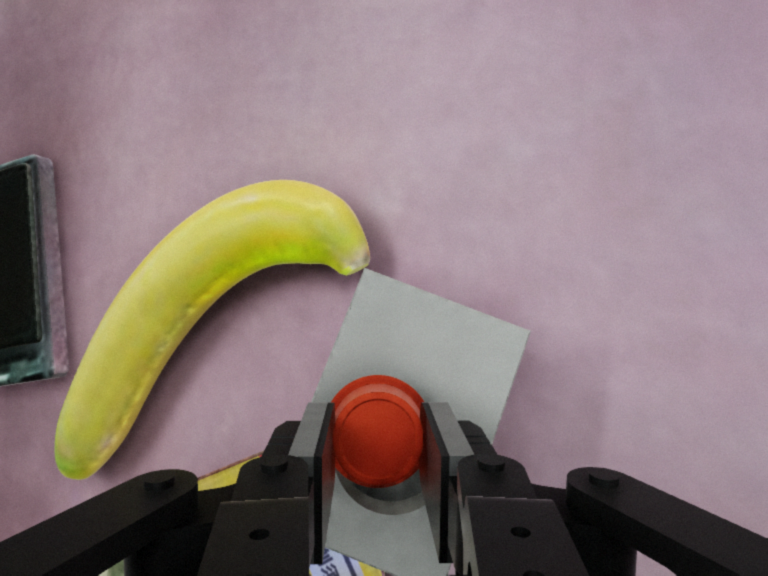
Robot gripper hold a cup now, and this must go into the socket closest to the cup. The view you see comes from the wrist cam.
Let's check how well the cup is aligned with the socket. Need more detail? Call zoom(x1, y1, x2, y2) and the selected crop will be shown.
zoom(220, 276, 520, 576)
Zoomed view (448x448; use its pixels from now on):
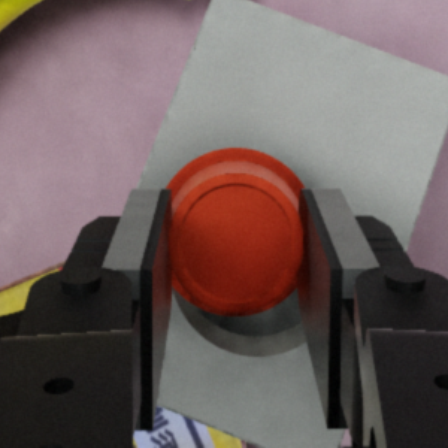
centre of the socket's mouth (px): (257, 263)
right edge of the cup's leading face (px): (316, 229)
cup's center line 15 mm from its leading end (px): (235, 235)
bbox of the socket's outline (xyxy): [169, 173, 346, 356]
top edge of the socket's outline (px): (257, 173)
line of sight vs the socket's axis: 8°
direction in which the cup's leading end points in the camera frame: [-0.02, 0.19, 0.98]
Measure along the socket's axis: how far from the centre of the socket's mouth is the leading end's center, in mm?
Hard to tell from nearly end-on: about 0 to 16 mm. A side view would settle it.
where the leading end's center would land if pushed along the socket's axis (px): (235, 228)
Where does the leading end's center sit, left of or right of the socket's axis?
left
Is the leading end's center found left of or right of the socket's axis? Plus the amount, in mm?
4.3 mm left
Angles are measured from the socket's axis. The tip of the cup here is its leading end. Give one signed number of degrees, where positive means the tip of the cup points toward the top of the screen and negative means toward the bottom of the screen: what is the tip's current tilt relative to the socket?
-2
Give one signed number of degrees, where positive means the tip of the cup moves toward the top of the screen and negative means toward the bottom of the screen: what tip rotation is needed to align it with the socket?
2
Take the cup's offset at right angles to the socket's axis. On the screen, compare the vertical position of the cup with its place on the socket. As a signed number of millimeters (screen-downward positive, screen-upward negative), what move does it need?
+6.6 mm
